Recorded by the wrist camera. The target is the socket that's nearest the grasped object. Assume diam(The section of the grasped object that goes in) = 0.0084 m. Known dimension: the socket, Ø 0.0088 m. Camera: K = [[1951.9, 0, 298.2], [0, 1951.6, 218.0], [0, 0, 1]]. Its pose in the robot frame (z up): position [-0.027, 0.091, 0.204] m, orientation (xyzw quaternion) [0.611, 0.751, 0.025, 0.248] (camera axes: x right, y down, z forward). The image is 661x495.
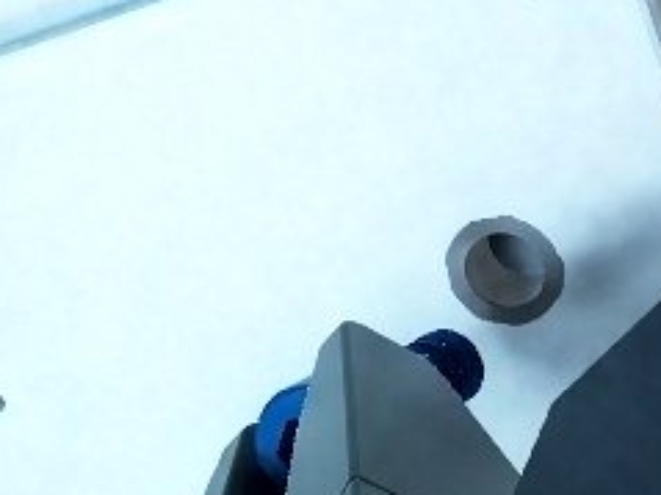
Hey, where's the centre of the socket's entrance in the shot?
(504, 271)
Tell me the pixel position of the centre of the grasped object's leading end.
(449, 365)
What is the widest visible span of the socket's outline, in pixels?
82 px
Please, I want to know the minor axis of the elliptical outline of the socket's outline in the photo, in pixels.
73 px
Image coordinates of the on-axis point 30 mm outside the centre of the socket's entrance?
(424, 387)
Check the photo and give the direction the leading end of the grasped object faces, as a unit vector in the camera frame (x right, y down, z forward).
[0.52, -0.21, 0.83]
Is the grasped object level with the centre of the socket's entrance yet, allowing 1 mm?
No
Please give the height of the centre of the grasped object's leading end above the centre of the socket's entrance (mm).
10.6 mm
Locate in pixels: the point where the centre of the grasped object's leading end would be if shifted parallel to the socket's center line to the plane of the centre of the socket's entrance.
(475, 326)
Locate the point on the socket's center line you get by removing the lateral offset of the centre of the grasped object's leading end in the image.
(478, 309)
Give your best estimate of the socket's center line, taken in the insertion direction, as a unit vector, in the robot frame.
[0.00, 0.00, -1.00]
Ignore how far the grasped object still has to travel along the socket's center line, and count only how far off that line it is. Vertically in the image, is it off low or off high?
Low
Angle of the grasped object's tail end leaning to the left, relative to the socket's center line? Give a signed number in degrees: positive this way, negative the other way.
12
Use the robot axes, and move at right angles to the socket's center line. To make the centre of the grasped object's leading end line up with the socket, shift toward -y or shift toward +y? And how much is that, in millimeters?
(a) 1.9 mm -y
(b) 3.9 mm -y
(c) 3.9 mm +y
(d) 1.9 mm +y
d
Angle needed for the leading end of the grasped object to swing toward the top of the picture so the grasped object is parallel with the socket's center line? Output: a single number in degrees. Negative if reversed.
6
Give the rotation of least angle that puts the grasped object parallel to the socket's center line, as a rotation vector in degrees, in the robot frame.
[-13, 5, 0]
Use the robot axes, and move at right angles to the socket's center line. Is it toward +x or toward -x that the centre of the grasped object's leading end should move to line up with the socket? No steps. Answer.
-x
